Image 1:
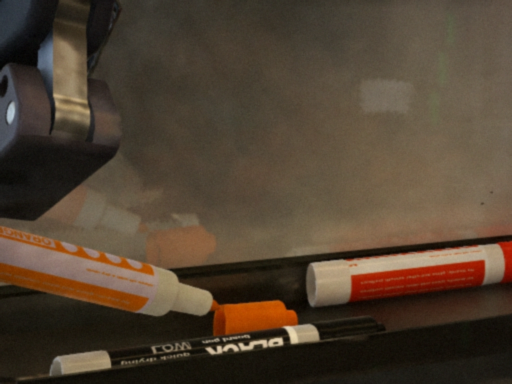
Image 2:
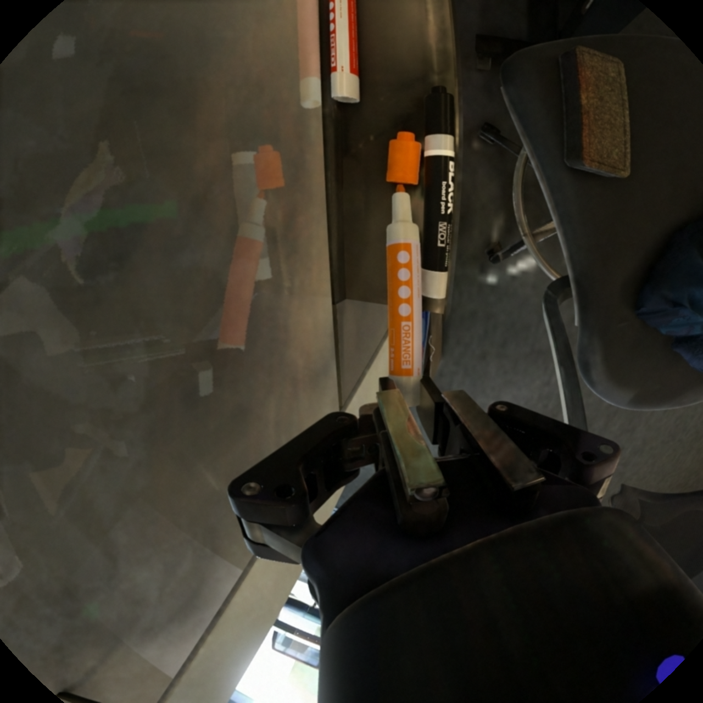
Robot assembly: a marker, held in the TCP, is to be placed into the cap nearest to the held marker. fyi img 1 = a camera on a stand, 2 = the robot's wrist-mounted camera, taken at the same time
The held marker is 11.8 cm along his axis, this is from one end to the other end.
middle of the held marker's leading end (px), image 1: (218, 307)
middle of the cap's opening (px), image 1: (219, 328)
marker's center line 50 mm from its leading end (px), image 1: (109, 270)
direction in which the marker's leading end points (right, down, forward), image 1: [0.74, 0.31, 0.59]
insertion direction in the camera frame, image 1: [0.95, 0.01, 0.33]
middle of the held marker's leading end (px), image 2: (400, 184)
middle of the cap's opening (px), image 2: (401, 182)
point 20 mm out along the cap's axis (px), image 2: (398, 216)
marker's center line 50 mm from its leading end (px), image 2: (404, 273)
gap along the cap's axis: 1.8 mm
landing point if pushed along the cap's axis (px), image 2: (400, 181)
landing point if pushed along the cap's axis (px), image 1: (223, 307)
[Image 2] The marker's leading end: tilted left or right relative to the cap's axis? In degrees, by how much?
left, 8 deg
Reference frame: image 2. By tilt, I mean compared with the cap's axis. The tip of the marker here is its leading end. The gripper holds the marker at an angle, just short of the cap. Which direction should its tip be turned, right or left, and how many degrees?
Right, 8 degrees
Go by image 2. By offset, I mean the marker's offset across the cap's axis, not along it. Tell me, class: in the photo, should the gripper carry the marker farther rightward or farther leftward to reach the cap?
It should carry it farther rightward.
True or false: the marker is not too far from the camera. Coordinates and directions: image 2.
True
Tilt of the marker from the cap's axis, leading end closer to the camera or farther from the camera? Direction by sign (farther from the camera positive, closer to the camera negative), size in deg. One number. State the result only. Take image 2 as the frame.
+25
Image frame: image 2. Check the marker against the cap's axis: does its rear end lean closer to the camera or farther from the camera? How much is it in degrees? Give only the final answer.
closer, 25 deg
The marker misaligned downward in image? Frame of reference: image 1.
No
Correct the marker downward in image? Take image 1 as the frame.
Yes
